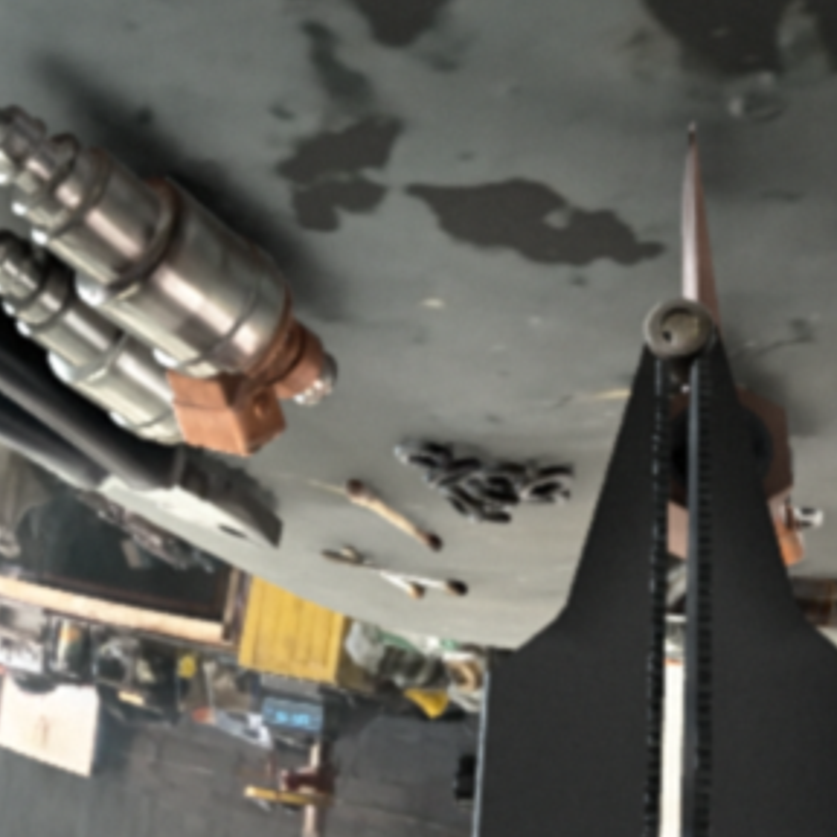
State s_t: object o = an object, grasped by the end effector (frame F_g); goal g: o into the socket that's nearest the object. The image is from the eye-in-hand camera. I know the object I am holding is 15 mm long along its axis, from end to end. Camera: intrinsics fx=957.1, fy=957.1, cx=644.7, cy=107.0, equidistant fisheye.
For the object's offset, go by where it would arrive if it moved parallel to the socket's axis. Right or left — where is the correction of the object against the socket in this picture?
Right

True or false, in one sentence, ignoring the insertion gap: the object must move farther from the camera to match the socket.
False, it must not move farther from the camera.

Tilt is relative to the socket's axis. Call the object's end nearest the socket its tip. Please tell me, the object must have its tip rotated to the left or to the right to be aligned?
To the left.

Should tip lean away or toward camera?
toward

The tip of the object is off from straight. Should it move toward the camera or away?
toward

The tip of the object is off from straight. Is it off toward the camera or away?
away
